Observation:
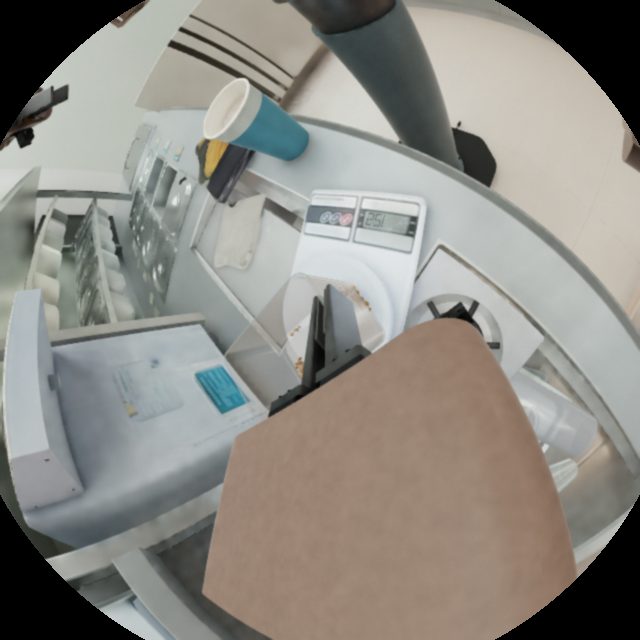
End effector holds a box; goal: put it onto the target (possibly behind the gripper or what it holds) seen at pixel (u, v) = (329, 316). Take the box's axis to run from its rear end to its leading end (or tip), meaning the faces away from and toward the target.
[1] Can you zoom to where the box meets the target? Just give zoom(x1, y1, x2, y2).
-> zoom(200, 270, 450, 520)
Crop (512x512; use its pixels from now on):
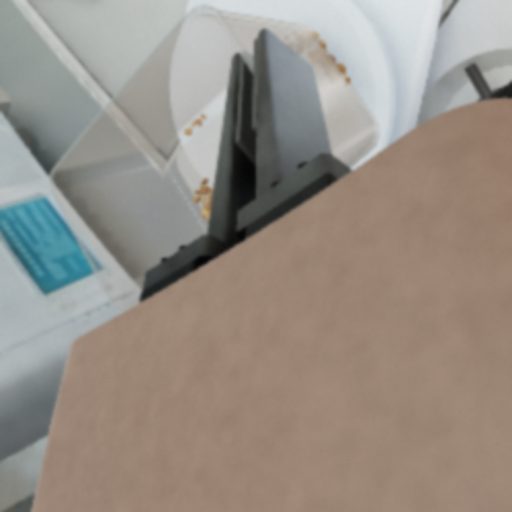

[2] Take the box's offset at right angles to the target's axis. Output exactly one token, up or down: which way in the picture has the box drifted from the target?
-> down

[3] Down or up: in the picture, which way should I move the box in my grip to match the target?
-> up

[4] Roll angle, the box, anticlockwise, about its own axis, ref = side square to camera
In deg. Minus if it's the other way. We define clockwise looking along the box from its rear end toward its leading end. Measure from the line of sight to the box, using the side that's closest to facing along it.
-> 15

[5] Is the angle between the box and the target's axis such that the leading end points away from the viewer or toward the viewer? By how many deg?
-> 0 deg

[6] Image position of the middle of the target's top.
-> (265, 96)

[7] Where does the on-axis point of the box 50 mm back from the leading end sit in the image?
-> (199, 167)

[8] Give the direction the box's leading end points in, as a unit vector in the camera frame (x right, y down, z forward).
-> [0.55, -0.12, 0.83]

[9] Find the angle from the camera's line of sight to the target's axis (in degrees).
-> 32 deg

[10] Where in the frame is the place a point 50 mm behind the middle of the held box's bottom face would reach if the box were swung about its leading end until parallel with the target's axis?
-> (198, 165)

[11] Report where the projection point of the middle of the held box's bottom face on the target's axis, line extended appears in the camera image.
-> (254, 98)
